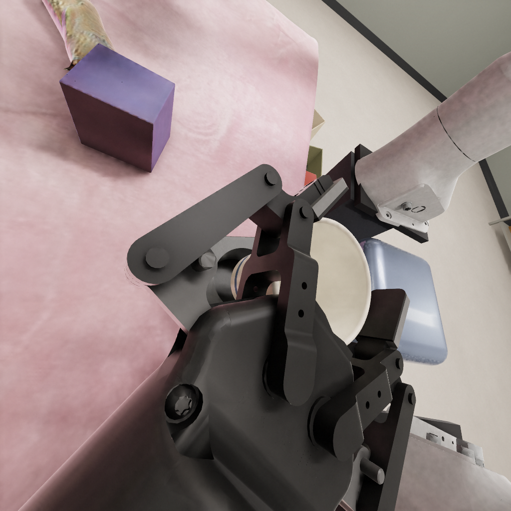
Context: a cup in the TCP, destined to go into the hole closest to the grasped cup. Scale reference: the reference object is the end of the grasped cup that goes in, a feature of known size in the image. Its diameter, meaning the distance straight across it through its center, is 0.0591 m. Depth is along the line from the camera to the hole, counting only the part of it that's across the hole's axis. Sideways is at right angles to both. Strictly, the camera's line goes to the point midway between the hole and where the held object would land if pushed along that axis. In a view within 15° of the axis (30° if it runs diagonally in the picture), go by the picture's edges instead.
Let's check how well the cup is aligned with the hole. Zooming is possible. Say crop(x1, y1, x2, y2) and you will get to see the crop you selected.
crop(170, 190, 390, 410)
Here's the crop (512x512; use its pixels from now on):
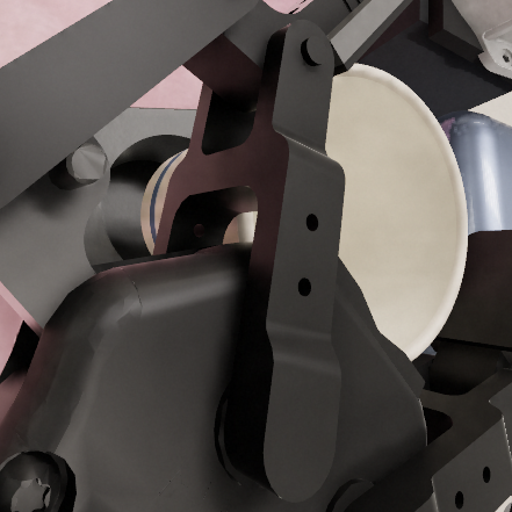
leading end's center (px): (202, 215)
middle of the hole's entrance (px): (176, 206)
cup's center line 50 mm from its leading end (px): (283, 214)
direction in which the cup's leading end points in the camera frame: [-0.47, 0.12, 0.87]
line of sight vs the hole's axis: 25 degrees
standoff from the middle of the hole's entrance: 12 mm
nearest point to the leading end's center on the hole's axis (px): (188, 199)
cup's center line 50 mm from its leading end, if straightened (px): (271, 182)
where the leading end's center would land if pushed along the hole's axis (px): (190, 220)
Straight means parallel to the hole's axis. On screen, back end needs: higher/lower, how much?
Higher, 12°
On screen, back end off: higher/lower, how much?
Lower, 12°
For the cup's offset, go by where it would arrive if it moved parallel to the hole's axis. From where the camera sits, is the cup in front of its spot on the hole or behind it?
behind
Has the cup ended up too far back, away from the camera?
Yes
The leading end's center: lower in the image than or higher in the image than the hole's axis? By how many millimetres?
lower, 8 mm
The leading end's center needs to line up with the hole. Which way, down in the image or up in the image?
up
